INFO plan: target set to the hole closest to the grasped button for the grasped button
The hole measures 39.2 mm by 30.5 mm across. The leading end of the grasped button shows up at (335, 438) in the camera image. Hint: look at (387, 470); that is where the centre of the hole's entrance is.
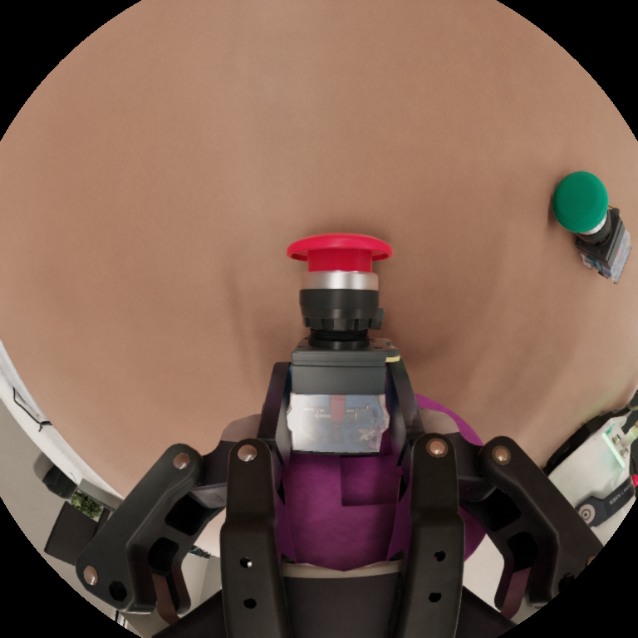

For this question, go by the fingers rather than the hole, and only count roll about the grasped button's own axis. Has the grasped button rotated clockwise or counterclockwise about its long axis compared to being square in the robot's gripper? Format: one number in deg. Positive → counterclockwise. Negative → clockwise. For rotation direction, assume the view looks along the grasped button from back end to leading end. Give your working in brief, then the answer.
Across its leading end, its midline runs from (297, 436) to (373, 438)
Square in the fingers, that would run from (297, 437) to (373, 438)
So it's rolled about 1° clockwise
Answer: -1
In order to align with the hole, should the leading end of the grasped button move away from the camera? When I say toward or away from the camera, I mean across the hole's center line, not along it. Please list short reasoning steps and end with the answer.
Leading end at (335, 438), hole at (387, 470)
Gap along the axis ≈ 6.5 mm
Pushed straight in, it lands at (334, 446)
Its miss has a component of 11.8 px away from the camera
Scale that way ≈ 1.95 px/mm
Offset = 11.8 / 1.95 = 6.1 mm
Answer: no
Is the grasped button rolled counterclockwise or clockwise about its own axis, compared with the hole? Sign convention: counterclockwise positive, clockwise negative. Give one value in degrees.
-3
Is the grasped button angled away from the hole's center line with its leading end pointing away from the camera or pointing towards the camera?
towards
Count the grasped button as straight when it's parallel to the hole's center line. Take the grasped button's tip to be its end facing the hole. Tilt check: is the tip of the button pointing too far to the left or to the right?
right
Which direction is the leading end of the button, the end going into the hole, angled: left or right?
right
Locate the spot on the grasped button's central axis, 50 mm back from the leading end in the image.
(339, 319)
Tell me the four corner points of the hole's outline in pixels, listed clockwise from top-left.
(339, 442), (422, 438), (438, 496), (341, 506)
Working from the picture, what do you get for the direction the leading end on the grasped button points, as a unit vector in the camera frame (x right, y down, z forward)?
[-0.01, 1.00, 0.09]
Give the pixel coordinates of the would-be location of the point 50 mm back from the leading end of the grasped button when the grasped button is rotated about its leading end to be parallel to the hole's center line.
(345, 340)
